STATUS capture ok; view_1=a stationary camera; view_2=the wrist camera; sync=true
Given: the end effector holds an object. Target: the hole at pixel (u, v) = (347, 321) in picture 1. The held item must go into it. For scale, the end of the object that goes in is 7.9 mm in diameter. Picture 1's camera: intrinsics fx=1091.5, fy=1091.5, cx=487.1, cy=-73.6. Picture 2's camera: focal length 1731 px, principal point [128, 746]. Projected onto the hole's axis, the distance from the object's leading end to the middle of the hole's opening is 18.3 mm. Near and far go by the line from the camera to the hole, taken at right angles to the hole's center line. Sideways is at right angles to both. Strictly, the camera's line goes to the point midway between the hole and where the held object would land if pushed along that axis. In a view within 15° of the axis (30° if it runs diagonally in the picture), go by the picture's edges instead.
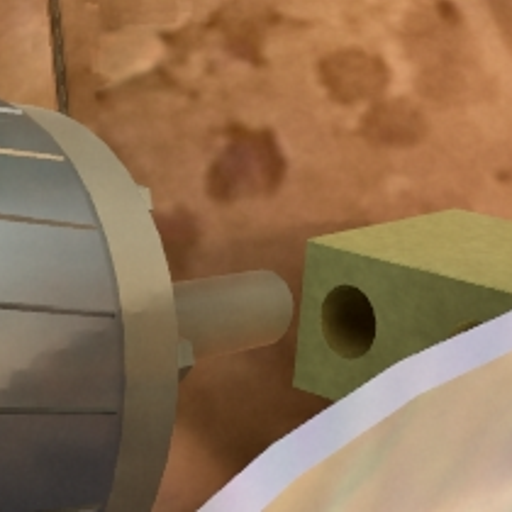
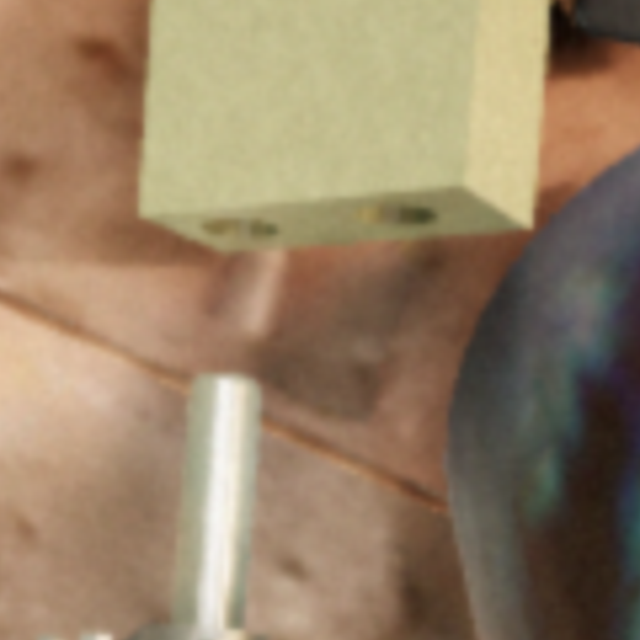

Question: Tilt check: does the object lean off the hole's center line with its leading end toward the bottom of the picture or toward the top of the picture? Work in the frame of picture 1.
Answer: down
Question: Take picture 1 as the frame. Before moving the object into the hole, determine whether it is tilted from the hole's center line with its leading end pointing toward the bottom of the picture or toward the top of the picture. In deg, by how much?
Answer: down, 3 degrees
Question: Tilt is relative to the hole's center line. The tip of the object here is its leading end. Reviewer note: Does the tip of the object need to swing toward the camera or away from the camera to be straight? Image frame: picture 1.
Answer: The tip needs to swing 3° toward the camera.
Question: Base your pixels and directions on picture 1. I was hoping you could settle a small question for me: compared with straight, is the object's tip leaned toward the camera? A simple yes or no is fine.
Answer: No
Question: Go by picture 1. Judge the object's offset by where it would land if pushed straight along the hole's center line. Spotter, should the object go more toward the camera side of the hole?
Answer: No
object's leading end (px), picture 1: [270, 306]
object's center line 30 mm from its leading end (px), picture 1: [39, 349]
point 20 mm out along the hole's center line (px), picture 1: [232, 358]
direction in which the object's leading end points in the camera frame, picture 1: [0.51, 0.17, 0.85]
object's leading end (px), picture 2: [226, 381]
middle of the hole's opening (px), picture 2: [239, 228]
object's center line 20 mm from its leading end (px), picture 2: [212, 560]
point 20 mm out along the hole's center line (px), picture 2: [227, 405]
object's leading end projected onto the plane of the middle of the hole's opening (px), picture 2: [238, 213]
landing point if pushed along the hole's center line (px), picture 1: [372, 278]
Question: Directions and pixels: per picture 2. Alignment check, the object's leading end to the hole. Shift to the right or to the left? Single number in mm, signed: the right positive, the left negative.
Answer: 0.3
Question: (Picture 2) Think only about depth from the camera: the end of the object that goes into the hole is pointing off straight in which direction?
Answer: Away from the camera
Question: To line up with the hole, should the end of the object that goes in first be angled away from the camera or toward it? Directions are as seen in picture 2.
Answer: toward
